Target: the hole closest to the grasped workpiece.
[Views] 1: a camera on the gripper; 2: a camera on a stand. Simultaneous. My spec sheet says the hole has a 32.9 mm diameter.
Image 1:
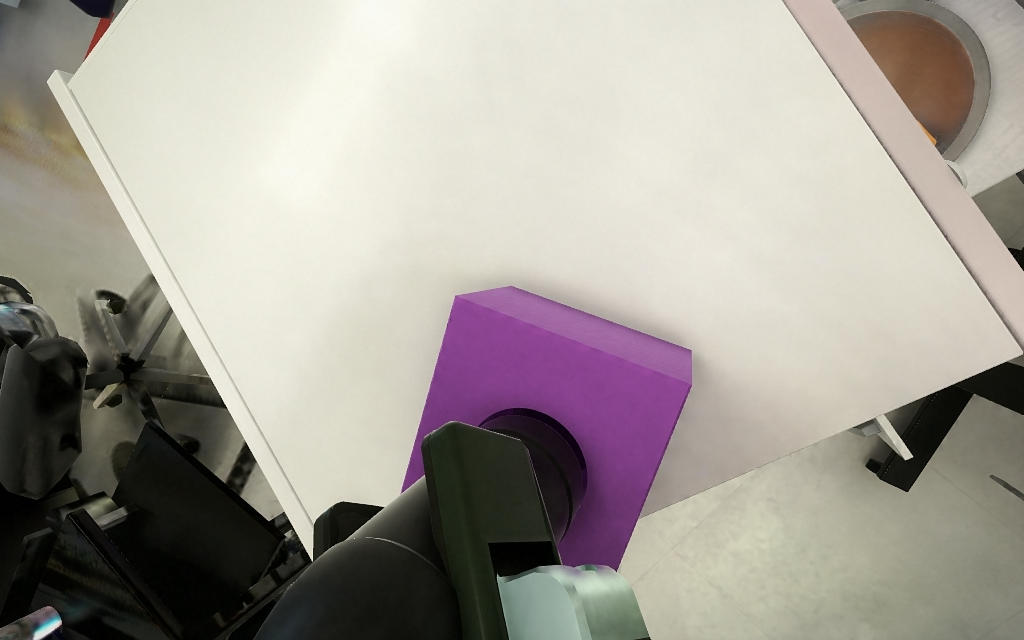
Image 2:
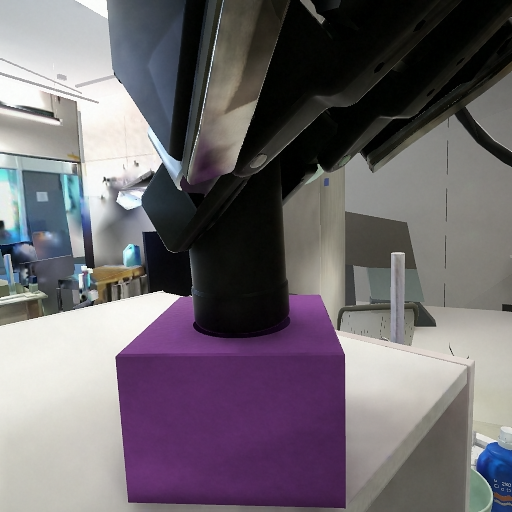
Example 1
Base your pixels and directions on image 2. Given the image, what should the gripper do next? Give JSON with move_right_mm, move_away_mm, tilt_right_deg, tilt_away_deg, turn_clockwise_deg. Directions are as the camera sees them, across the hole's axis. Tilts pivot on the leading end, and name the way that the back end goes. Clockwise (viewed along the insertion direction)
{"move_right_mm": -0.2, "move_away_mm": 0.2, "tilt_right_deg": 2, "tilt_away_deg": 3, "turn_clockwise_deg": 0}
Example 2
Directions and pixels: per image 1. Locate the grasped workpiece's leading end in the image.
(523, 473)
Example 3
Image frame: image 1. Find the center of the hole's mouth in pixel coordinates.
(524, 470)
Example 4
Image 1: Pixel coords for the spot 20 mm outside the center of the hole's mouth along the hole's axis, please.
(496, 506)
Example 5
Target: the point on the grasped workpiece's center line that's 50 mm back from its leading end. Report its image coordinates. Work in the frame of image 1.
(416, 605)
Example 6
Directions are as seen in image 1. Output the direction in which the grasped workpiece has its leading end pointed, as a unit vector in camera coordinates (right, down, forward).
[0.37, -0.15, 0.92]
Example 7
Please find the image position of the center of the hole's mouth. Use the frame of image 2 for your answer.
(242, 321)
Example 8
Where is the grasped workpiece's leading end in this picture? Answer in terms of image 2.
(242, 318)
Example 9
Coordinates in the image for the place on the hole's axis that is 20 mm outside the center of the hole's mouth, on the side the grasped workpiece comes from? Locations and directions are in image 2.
(239, 262)
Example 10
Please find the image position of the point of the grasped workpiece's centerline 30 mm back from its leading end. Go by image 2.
(235, 229)
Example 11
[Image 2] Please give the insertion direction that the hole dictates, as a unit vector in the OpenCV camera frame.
[0.04, 0.99, 0.14]
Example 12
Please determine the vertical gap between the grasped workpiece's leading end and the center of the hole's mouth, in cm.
0.10 cm
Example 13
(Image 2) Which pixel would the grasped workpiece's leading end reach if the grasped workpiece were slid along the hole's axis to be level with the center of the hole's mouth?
(242, 321)
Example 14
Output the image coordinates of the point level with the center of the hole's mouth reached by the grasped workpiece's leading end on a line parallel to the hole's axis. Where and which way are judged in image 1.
(524, 471)
